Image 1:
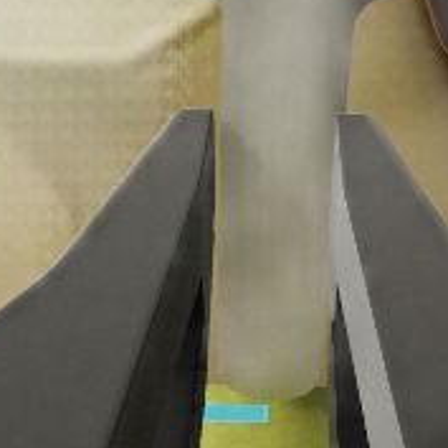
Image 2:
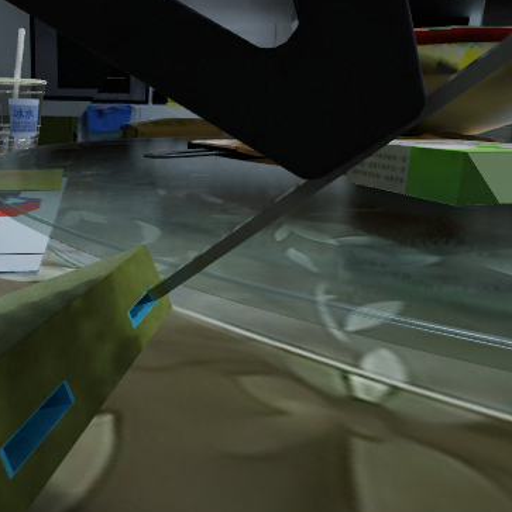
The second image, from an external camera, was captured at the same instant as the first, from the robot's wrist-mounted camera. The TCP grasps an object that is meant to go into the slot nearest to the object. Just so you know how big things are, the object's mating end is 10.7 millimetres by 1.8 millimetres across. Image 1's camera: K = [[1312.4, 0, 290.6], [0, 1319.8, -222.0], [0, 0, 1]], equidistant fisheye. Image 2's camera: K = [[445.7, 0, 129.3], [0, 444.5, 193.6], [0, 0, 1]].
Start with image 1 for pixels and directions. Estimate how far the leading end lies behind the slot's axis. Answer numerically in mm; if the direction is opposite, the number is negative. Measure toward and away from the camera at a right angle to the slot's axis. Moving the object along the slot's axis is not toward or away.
-3.2
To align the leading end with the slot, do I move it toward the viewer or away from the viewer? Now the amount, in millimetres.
3.2 mm away
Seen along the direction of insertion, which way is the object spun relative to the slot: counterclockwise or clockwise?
It's spun clockwise.
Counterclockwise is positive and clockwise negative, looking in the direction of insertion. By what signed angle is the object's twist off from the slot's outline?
-4°
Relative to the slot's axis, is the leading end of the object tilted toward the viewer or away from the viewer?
away
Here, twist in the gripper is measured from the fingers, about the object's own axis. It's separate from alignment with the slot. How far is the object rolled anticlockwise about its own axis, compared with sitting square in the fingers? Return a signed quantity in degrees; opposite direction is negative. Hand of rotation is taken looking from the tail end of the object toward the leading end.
-3
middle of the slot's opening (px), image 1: x=210, y=412
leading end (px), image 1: x=267, y=394
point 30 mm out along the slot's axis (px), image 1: x=209, y=189
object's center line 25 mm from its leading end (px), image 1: x=274, y=246
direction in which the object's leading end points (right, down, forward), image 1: [-0.04, 0.87, 0.48]
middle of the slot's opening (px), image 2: x=144, y=305
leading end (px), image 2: x=153, y=293
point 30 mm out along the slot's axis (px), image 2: x=316, y=253
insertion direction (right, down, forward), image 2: [-0.84, 0.36, 0.40]
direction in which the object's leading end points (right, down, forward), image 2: [-0.70, 0.59, 0.40]
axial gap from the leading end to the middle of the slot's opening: 5.6 mm
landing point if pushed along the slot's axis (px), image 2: x=123, y=302
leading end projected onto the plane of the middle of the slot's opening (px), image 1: x=266, y=431
